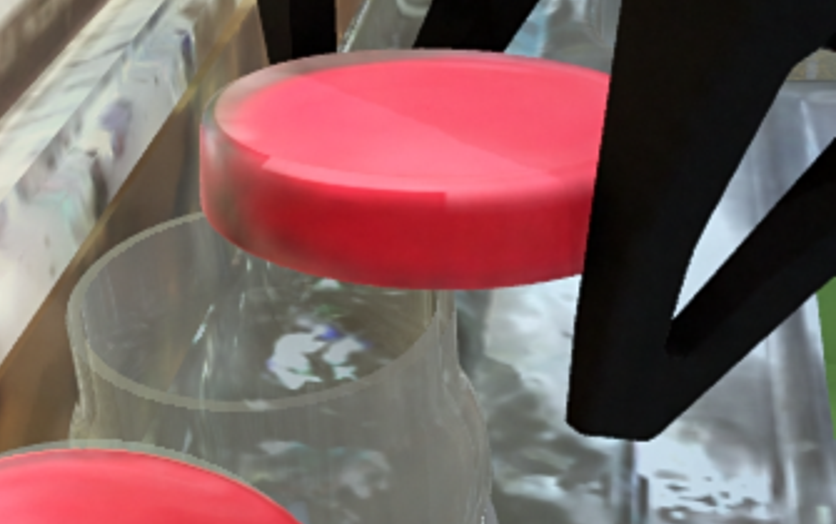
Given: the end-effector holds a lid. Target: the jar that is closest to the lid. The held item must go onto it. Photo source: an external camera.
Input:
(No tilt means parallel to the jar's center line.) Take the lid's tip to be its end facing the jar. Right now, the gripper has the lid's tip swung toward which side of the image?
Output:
Left

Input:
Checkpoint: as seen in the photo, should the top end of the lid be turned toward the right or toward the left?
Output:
left

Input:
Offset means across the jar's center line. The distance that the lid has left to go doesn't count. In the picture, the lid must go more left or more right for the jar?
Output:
More left

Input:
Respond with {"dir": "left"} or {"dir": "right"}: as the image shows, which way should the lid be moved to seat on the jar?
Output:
{"dir": "left"}

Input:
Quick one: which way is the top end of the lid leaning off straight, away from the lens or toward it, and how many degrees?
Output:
Away from the lens, 7°

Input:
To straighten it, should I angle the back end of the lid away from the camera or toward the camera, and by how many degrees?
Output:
Toward the camera, 7 degrees
